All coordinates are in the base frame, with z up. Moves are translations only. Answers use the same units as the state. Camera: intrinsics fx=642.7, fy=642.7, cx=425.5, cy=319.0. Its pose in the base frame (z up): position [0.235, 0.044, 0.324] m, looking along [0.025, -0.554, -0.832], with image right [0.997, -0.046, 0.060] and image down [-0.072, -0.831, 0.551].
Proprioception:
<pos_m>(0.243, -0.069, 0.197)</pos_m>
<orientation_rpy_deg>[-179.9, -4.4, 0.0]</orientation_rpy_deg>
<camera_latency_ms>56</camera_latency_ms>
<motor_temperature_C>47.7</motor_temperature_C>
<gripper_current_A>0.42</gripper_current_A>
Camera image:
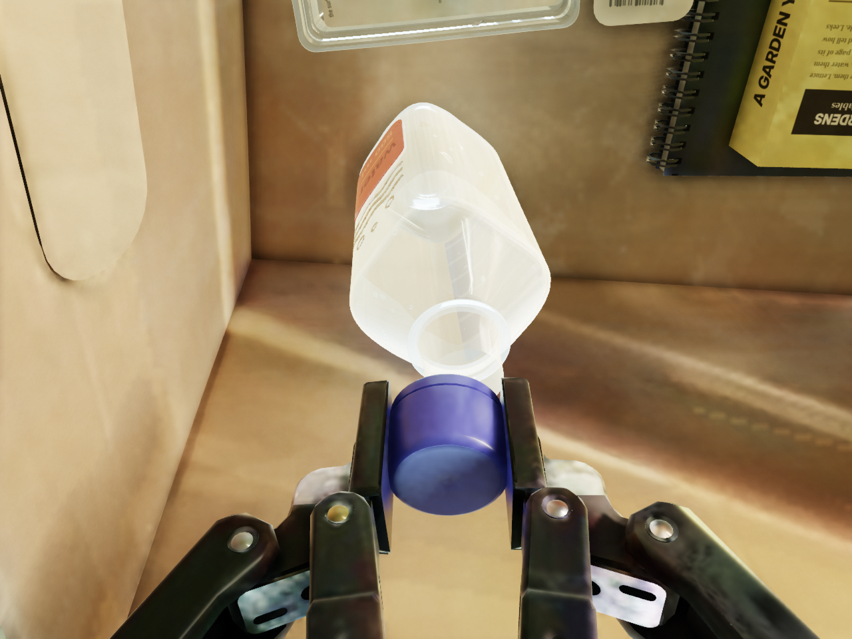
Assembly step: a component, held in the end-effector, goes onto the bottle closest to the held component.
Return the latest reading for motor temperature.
47.7 C
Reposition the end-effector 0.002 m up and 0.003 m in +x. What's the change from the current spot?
(0.003, 0.000, 0.002)
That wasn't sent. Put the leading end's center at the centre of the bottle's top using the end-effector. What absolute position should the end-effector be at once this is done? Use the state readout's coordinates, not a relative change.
(0.250, -0.077, 0.174)
